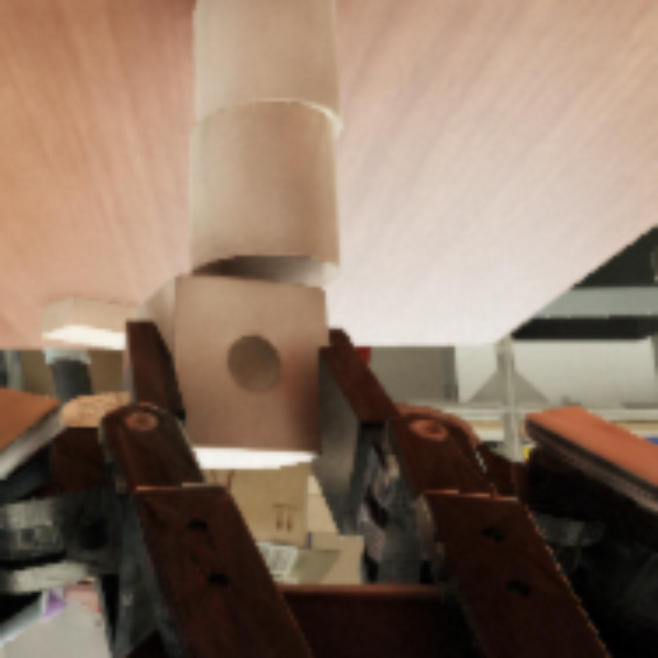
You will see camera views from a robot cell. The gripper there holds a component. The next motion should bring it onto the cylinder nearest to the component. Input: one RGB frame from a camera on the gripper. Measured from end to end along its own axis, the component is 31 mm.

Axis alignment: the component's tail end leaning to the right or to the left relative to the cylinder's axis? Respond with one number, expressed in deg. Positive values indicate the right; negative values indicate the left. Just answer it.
0
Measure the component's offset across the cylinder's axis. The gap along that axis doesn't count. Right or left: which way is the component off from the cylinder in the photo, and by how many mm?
Left, 7.8 mm
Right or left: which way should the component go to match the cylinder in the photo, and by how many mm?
Right, 7.8 mm
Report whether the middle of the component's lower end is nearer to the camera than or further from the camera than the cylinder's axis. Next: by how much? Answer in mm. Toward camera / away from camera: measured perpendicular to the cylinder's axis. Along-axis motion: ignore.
Can't tell exactly from this view: somewhere between 2.0 mm nearer and 8.0 mm further. I'd look again from closer, or from another side.
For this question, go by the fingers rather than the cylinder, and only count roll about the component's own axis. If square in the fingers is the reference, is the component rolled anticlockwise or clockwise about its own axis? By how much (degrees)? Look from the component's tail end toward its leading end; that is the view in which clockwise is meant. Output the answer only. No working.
11° clockwise
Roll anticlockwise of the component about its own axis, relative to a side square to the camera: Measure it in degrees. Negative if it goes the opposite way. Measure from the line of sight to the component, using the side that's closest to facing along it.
-21
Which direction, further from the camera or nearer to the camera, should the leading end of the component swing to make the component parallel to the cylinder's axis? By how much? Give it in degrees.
1° nearer
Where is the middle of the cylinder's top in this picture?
x=263, y=277
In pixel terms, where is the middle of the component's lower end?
x=222, y=299
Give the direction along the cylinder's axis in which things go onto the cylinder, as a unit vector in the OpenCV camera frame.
[0.02, -0.96, 0.27]
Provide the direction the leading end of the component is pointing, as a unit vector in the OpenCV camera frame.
[0.03, -0.96, 0.28]
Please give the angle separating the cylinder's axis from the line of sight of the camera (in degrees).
74
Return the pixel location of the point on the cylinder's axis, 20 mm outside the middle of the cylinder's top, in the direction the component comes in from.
x=267, y=381
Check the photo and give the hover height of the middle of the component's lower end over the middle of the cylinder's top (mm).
4.1
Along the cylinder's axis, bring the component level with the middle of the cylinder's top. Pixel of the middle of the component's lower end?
x=222, y=279
